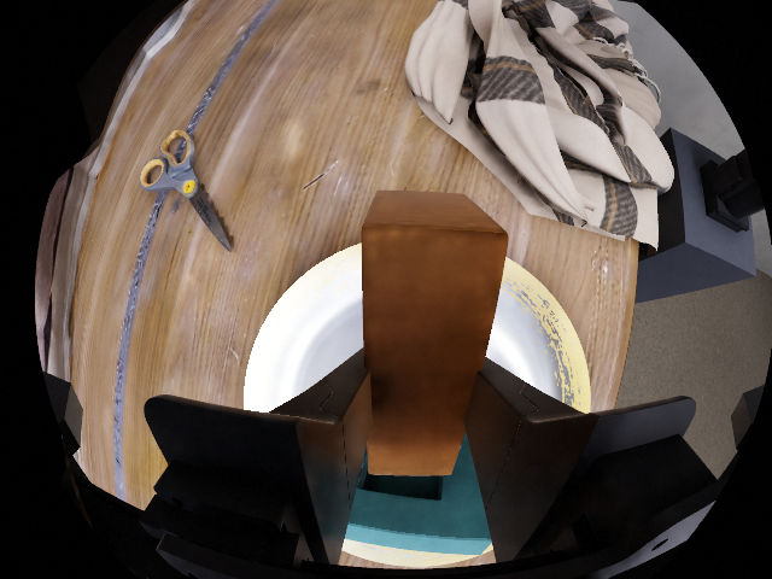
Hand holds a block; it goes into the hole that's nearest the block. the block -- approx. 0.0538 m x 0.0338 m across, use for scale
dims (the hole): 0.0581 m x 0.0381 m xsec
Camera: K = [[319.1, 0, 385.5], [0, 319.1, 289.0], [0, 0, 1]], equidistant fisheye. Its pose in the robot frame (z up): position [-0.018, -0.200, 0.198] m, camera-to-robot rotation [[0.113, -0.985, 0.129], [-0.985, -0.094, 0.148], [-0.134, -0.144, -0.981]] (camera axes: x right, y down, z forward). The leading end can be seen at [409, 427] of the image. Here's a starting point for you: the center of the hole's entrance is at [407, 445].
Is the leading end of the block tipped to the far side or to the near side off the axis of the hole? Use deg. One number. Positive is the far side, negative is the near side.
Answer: 0
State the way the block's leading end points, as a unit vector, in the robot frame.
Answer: [-0.82, 0.00, -0.57]
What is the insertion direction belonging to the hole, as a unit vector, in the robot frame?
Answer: [-0.82, 0.00, -0.57]
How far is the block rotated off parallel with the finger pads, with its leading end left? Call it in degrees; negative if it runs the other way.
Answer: 0
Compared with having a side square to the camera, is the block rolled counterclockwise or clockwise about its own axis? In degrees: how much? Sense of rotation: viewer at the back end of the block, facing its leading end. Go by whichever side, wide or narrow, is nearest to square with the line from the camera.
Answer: 6 deg counterclockwise
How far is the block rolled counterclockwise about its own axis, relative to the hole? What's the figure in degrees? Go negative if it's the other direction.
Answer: 8
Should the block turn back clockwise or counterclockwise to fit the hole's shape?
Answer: clockwise
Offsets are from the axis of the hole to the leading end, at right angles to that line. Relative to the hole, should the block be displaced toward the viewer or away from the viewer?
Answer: Away from the viewer
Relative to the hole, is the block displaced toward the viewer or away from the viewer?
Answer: Toward the viewer
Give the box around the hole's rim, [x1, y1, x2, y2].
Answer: [356, 400, 447, 500]
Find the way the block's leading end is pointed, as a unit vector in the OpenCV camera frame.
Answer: [-0.02, 0.89, 0.45]
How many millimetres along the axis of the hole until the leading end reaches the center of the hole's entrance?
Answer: 17.3 mm
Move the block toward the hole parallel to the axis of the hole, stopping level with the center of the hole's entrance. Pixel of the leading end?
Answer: [407, 448]
